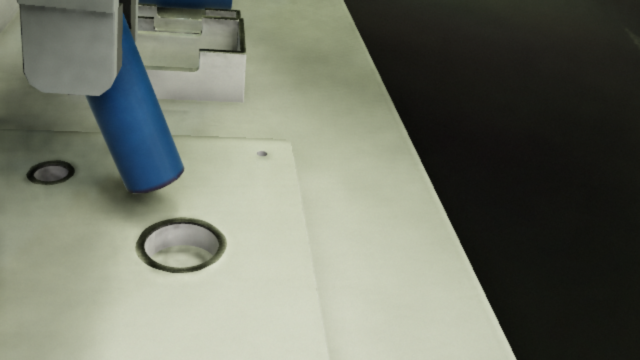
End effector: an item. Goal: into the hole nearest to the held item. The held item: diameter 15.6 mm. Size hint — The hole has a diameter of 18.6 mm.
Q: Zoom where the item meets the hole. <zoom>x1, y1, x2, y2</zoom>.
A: <zoom>20, 80, 280, 340</zoom>
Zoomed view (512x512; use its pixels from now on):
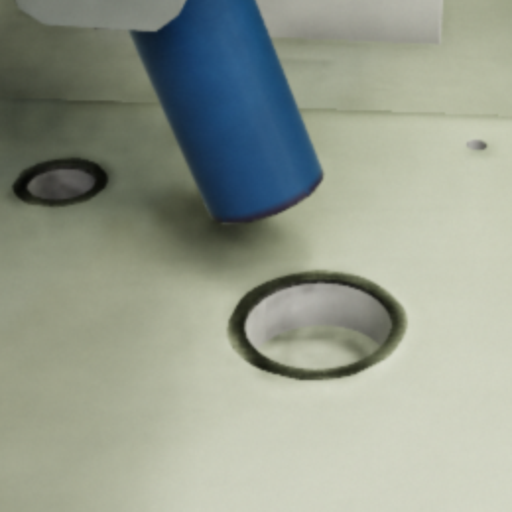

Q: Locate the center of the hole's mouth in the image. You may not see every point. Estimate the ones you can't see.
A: (319, 321)

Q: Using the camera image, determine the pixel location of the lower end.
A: (268, 196)

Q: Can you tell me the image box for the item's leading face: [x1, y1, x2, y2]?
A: [211, 168, 325, 226]

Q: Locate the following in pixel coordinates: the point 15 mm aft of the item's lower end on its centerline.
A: (225, 93)

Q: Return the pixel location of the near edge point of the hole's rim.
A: (320, 369)

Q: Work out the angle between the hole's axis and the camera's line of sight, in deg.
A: 51.3

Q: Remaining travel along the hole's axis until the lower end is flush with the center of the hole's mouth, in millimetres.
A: 11.0 mm

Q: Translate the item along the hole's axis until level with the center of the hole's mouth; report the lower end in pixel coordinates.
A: (270, 263)

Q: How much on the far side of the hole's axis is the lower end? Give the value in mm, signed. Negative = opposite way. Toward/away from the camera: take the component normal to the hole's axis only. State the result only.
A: 13.1

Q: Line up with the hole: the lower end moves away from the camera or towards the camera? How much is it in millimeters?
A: 13.1 mm towards

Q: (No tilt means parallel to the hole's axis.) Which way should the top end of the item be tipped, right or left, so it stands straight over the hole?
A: It should be tipped right.

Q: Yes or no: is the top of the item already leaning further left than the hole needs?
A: yes

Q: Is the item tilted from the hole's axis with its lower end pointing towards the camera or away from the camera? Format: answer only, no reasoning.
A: towards

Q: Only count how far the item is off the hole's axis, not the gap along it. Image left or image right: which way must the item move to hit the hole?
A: Image right

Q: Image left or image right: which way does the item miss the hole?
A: Image left
